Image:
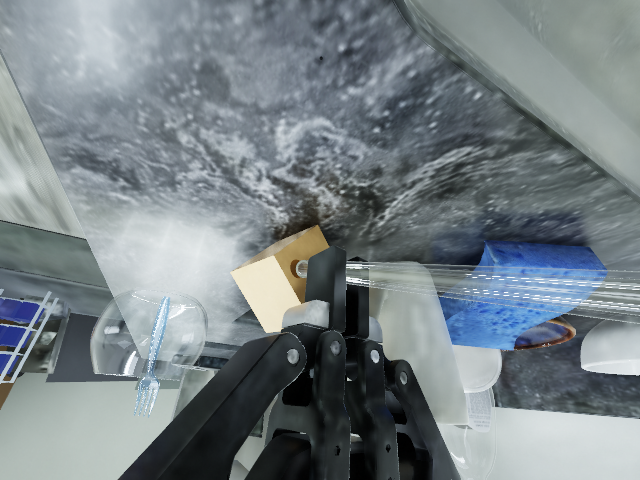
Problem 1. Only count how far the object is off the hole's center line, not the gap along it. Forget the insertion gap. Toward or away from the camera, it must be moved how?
Toward the camera

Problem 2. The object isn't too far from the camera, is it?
Yes, it is.

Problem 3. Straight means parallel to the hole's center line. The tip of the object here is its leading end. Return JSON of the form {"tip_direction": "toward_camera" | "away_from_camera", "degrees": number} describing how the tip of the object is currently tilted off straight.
{"tip_direction": "away_from_camera", "degrees": 17}

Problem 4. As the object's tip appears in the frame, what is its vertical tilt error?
Tip tilted up

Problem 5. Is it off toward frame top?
No

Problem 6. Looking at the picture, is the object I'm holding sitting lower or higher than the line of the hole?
lower
